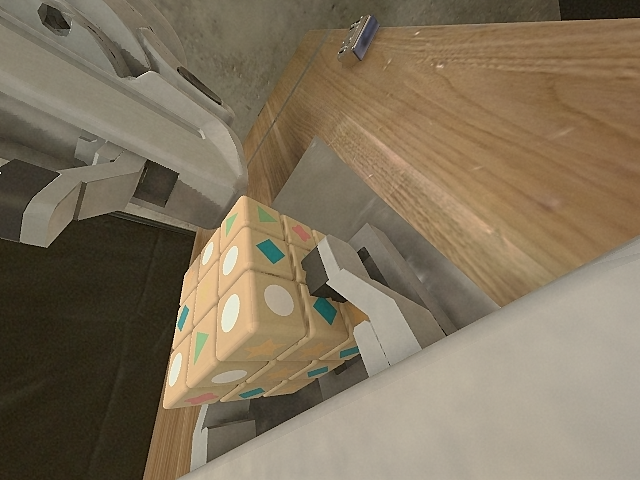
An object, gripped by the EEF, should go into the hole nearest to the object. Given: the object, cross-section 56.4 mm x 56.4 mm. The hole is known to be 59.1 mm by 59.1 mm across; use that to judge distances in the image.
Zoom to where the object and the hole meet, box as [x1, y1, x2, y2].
[180, 90, 570, 480]
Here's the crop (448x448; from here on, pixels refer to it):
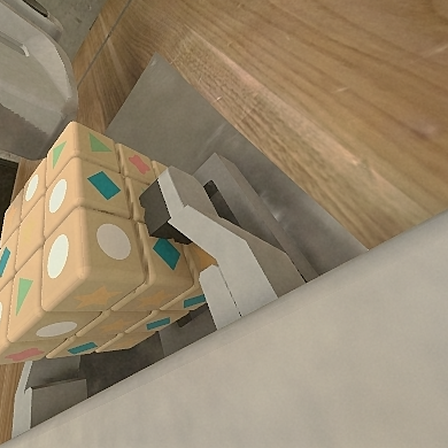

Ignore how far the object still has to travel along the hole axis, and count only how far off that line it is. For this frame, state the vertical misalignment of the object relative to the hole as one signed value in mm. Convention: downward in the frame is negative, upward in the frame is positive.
-7.1 mm

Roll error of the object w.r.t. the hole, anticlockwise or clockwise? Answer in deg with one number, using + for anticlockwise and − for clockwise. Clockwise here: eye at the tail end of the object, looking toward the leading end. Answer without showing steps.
-3

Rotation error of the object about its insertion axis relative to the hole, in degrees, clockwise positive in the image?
+3

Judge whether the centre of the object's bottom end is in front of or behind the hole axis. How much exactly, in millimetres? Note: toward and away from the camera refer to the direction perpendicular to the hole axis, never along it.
In front, 8.8 mm

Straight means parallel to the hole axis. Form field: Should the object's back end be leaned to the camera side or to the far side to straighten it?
The back end should be leaned 3° to the far side.

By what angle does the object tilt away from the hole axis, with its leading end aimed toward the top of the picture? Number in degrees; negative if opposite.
+1

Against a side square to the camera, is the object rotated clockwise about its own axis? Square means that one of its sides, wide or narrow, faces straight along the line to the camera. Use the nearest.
No

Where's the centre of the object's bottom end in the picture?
(157, 254)

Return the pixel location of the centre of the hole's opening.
(196, 248)

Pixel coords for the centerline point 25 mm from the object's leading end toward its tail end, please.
(111, 246)

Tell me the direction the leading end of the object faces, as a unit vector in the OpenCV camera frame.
[0.71, 0.33, 0.63]

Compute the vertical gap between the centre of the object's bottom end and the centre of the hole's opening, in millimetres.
34.7 mm

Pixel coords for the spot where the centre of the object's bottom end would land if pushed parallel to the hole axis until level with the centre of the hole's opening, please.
(206, 265)

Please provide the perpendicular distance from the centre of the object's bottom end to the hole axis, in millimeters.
11.3 mm

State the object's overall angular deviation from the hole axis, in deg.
3°
